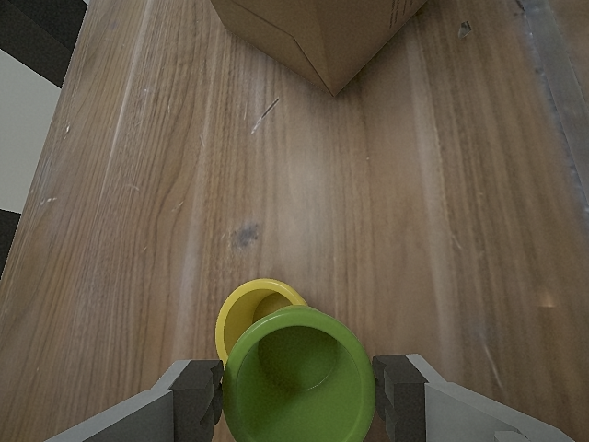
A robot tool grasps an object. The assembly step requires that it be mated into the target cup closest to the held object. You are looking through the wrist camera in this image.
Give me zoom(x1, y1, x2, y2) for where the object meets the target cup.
zoom(170, 112, 500, 442)
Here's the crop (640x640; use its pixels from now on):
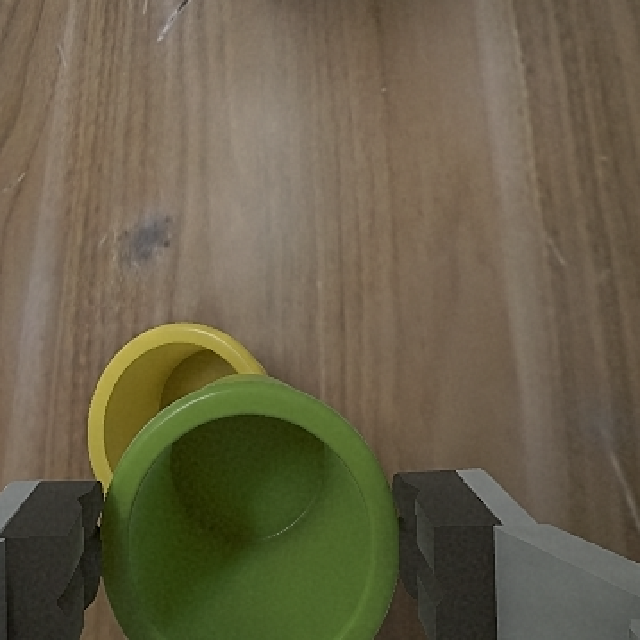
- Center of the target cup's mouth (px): [176, 428]
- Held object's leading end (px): [247, 456]
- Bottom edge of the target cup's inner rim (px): [173, 523]
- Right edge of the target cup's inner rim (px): [257, 432]
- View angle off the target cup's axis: 24°
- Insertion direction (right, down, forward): [0.26, 0.25, 0.93]
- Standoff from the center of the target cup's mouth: 5.9 mm
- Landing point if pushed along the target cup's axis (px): [253, 450]
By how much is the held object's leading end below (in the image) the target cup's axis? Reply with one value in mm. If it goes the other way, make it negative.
4.4
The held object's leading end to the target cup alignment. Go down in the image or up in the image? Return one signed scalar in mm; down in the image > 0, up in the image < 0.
-4.4
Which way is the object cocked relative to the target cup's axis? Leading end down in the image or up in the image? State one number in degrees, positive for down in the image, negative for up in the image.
-9
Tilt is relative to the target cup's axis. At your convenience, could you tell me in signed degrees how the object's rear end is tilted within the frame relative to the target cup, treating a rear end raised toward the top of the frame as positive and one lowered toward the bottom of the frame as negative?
-9°
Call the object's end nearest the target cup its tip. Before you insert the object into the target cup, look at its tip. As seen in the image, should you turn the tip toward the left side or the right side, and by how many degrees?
The right side, 14 degrees
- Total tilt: 17°
